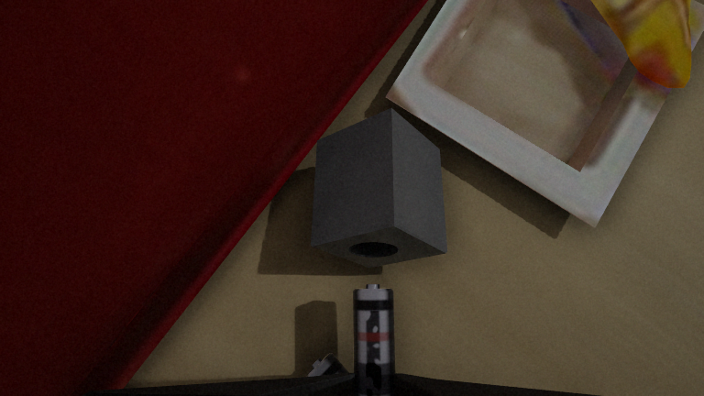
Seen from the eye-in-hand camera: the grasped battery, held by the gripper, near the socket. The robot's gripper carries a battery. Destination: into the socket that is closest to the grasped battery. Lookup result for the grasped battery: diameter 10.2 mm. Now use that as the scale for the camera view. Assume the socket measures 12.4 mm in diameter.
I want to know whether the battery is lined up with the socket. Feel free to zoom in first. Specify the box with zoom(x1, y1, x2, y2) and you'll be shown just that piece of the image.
zoom(260, 156, 500, 396)
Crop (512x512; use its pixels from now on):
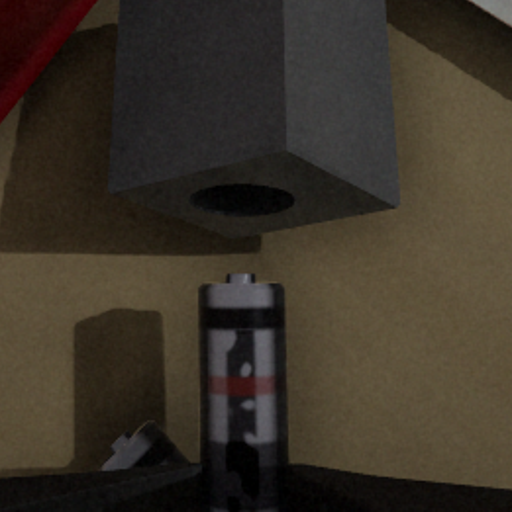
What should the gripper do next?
Swing the battery's rear end 15 degrees toward the camera, pivoting on its leading end. Move the battery 3.4 mm toward the camera. Then guide it straight in.
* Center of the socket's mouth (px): [241, 201]
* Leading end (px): [240, 273]
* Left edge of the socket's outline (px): [188, 200]
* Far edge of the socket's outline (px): [241, 216]
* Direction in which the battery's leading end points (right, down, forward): [-0.01, -0.99, 0.16]
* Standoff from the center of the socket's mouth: 7.9 mm
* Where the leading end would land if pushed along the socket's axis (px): [240, 209]
